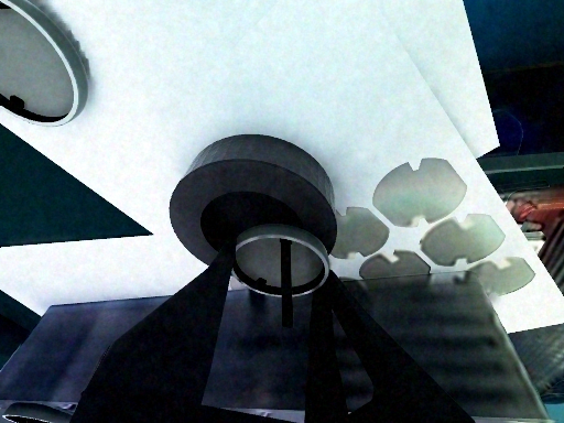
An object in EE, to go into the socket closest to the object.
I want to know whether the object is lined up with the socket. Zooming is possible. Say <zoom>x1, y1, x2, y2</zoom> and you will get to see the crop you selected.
<zoom>140, 150, 410, 420</zoom>
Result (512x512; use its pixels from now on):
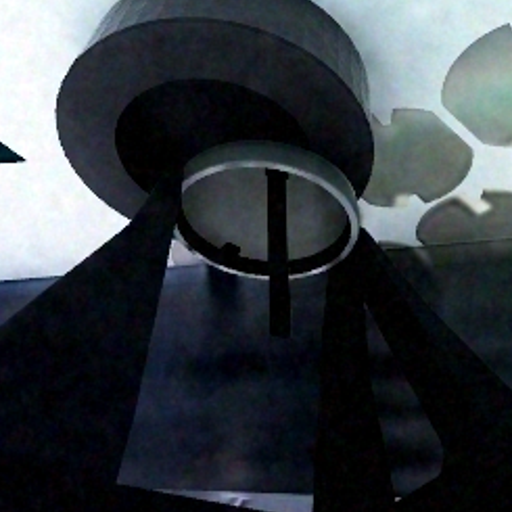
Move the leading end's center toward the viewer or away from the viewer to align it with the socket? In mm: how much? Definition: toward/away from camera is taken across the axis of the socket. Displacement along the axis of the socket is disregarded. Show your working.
Leading end at (265, 199), socket at (213, 157)
Gap along the axis ≈ 2.7 mm
Pushed straight in, it lands at (266, 191)
Its miss has a component of 23.6 px away from the viewer
Scale that way ≈ 2.58 px/mm
Offset = 23.6 / 2.58 = 9.1 mm
Answer: 9.1 mm toward
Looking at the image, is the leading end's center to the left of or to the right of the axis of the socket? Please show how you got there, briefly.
Leading end at (265, 199), socket at (213, 157)
Gap along the axis ≈ 2.7 mm
Pushed straight in, it lands at (266, 191)
Its miss has a component of 58.8 px to the right
Scale that way ≈ 3.86 px/mm
Offset = 58.8 / 3.86 = 15.2 mm
Answer: Right
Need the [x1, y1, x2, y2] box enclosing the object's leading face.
[179, 136, 353, 250]
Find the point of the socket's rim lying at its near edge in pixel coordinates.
(223, 80)
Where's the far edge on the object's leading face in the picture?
(253, 248)
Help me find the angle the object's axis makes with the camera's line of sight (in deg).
51
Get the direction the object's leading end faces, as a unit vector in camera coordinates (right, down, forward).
[0.10, -0.66, 0.74]
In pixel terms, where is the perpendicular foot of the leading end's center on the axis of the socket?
(211, 165)
